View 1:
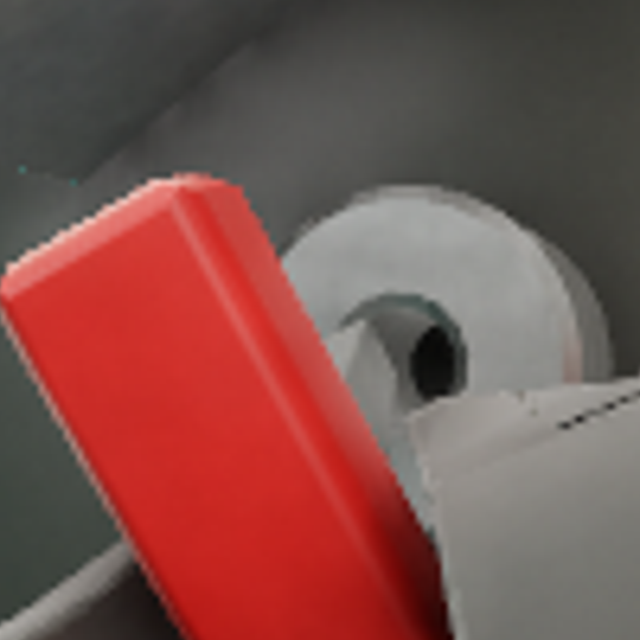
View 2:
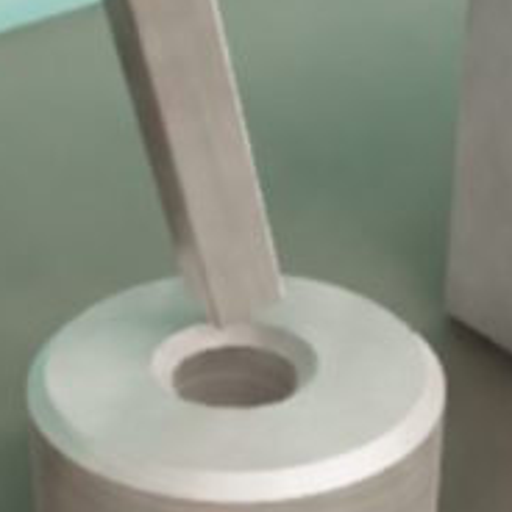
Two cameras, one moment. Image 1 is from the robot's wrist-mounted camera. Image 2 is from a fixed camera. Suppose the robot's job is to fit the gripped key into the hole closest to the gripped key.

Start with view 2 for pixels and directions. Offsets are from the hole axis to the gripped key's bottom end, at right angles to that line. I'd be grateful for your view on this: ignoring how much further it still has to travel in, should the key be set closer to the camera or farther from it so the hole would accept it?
closer
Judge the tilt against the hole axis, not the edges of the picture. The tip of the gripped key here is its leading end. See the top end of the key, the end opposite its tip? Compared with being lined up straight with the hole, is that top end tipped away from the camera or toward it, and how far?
Toward the camera, 16 degrees.
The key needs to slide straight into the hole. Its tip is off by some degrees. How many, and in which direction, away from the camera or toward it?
16 degrees, away from the camera.
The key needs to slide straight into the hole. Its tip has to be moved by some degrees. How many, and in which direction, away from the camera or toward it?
16 degrees, toward the camera.
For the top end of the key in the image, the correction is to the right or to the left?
right
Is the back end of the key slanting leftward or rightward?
It slants leftward.
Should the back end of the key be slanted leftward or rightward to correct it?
It should be slanted rightward.
